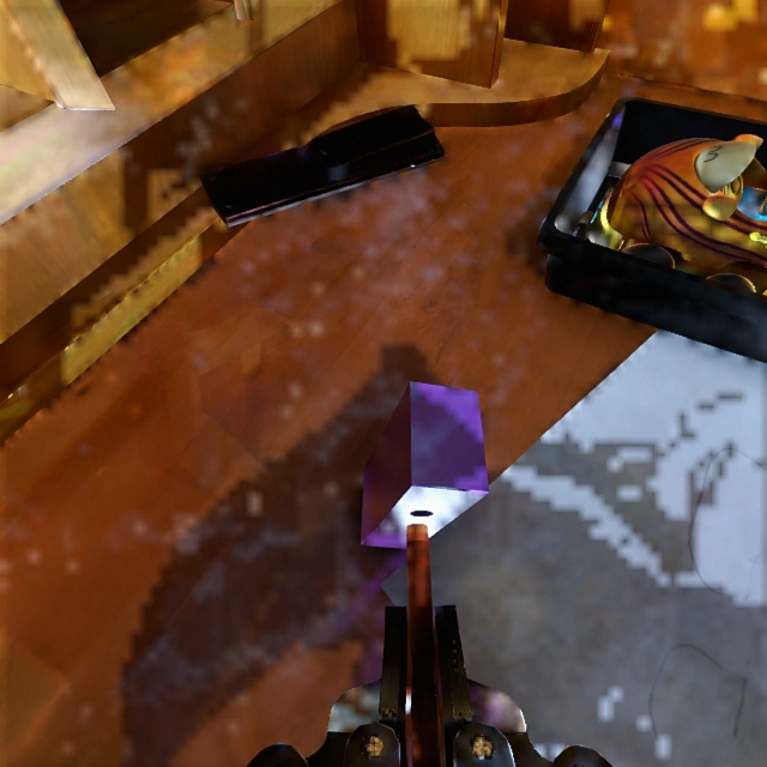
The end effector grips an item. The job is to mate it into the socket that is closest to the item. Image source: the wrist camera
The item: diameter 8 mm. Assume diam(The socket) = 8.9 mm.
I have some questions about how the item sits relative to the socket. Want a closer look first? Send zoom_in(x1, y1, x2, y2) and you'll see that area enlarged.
zoom_in(340, 490, 470, 620)
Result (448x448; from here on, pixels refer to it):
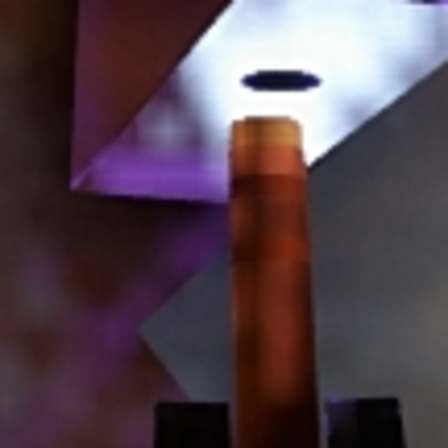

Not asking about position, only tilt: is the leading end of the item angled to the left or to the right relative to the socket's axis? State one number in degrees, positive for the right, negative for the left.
-1.0
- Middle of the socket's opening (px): (280, 81)
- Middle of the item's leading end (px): (265, 123)
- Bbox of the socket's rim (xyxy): [238, 68, 323, 93]
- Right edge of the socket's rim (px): (323, 81)
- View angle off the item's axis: 75.9°
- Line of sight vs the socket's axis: 73.5°
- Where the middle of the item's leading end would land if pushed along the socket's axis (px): (265, 80)
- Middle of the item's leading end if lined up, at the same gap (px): (281, 124)
